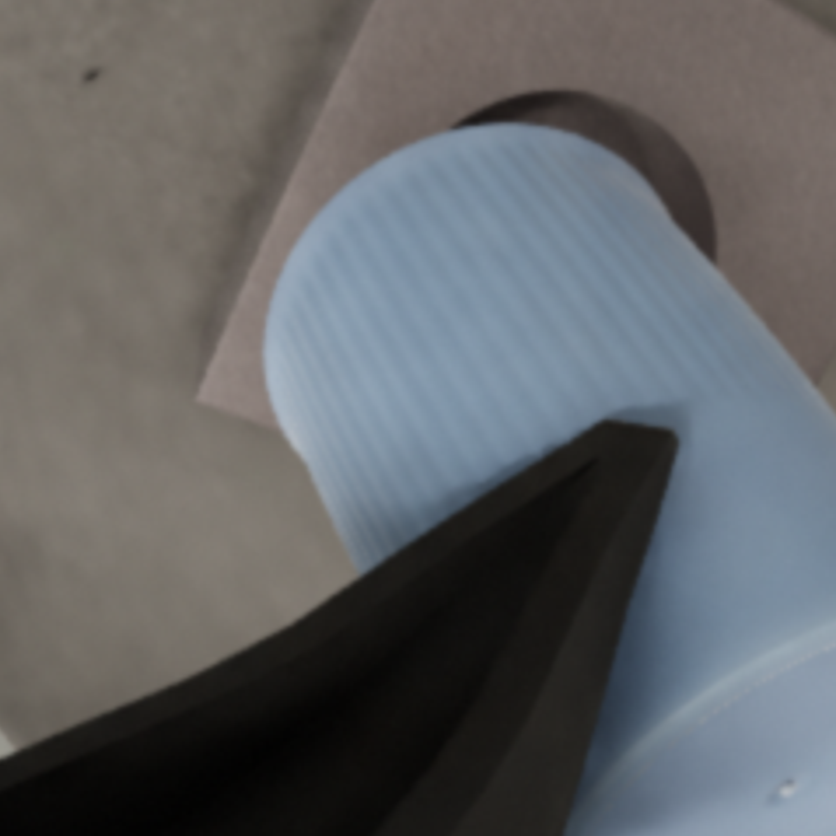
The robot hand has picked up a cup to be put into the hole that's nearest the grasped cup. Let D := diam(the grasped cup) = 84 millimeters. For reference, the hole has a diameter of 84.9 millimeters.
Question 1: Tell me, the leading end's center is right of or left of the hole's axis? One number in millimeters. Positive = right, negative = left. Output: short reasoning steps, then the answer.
Leading end at (485, 336), hole at (553, 271)
Gap along the axis ≈ 40.4 mm
Pushed straight in, it lands at (443, 272)
Its miss has a component of 110.7 px left
Scale that way ≈ 4.21 px/mm
Offset = 110.7 / 4.21 = 26.3 mm
So: -26.3
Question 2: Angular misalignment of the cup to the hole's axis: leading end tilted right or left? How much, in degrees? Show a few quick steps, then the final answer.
Leading end at (485, 336)
50 mm back along its center line: (587, 492)
If it were straight, that would be at (567, 458)
The difference has a component of 23.5 px right
At about 6.53 px/mm, that's 23.5 / 6.53 = 3.6 mm
Its rear end leans asin(3.6 / 50) = 4° that way, so its leading end points left
So: 4° left
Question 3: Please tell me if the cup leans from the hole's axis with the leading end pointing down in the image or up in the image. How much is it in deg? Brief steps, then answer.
Leading end at (485, 336)
50 mm back along its center line: (587, 492)
If it were straight, that would be at (567, 458)
The difference has a component of 38.3 px down in the image
At about 5.92 px/mm, that's 38.3 / 5.92 = 6.5 mm
Its rear end leans asin(6.5 / 50) = 7° that way, so its leading end points up in the image
So: 7° up
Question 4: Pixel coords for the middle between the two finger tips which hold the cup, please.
(730, 583)
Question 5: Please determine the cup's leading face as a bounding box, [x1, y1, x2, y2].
[263, 121, 682, 511]
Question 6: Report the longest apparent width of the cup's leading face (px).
439
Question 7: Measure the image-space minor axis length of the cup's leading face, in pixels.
367
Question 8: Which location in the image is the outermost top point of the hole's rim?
(557, 90)
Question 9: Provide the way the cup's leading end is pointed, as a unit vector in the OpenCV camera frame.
[-0.29, -0.40, 0.87]
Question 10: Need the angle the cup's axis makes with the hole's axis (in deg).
9
